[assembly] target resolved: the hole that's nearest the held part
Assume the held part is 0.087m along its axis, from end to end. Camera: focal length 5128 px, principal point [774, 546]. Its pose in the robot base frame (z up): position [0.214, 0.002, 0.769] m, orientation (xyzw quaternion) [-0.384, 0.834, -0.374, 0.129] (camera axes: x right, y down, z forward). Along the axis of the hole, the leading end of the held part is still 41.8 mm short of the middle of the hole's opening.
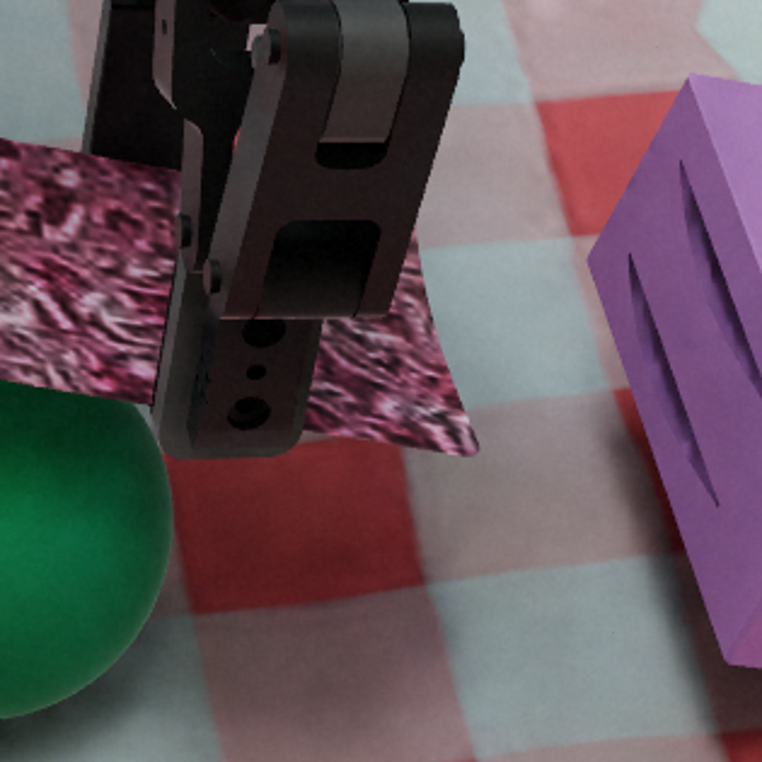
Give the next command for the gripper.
Move the held part 2.5 mm toward the bottom of the picture and 2.9 mm further from the camera. Then guide it straight in.

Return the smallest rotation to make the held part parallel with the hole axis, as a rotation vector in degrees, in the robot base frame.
[-1, 0, 1]

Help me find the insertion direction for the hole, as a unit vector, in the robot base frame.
[-0.41, -0.84, -0.35]

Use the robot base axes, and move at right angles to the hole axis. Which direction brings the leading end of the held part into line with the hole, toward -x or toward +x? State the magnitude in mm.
1.3 mm +x

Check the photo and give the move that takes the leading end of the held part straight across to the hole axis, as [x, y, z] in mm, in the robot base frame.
[1.3, 0.8, -3.5]

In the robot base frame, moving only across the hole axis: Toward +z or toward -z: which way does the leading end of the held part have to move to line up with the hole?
-z
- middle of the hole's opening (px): [665, 389]
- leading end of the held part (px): [444, 340]
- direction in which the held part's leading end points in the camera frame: [0.87, 0.14, 0.47]
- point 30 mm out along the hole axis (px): [501, 364]
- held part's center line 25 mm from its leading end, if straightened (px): [300, 319]
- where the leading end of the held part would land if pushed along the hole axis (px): [676, 375]
